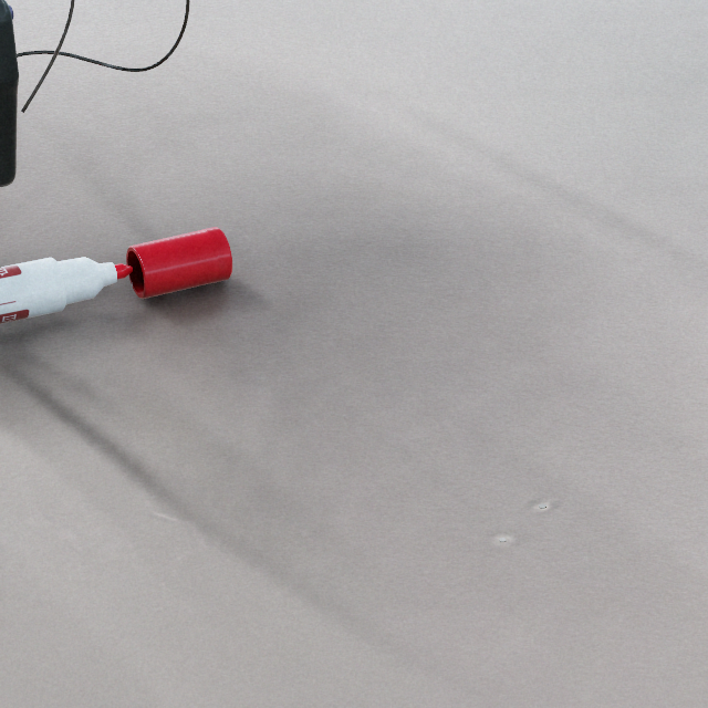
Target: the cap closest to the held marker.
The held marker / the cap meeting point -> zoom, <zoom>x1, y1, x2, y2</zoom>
<zoom>30, 170, 180, 320</zoom>
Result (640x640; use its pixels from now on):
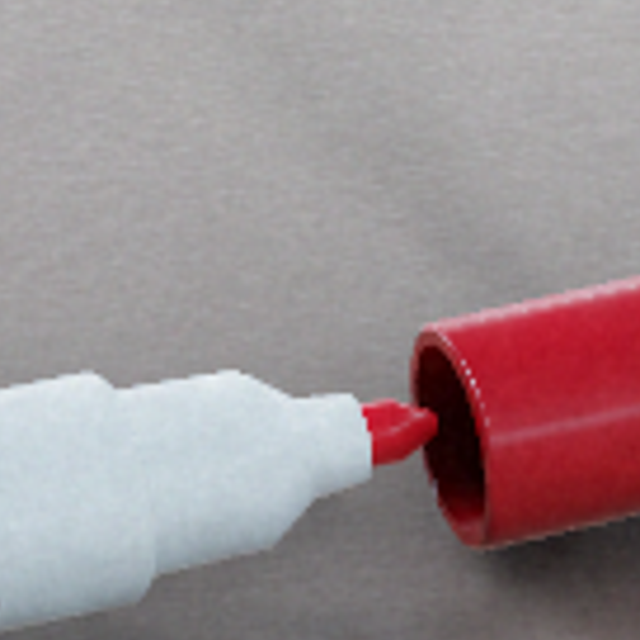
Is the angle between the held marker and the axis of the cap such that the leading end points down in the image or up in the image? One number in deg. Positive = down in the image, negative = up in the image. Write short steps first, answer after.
Leading end at (434, 422)
20 mm back along its center line: (171, 476)
If it were straight, that would be at (170, 482)
The difference has a component of 6.4 px up in the image
At about 14.18 px/mm, that's 6.4 / 14.18 = 0.5 mm
Its tail end leans asin(0.5 / 20) = 1° that way, so its leading end points down in the image
=> 1
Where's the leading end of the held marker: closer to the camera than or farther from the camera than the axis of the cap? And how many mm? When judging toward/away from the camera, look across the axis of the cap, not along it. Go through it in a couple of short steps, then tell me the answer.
Leading end at (434, 422), cap at (450, 438)
Gap along the axis ≈ 1.4 mm
Pushed straight in, it lands at (451, 418)
Its miss has a component of 5.9 px closer to the camera
Scale that way ≈ 4.07 px/mm
Offset = 5.9 / 4.07 = 1.4 mm
=> 1.4 mm closer
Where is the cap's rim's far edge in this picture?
(423, 444)
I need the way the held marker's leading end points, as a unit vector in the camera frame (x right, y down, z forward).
[0.90, -0.20, 0.38]
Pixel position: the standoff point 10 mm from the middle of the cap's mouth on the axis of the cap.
(319, 468)
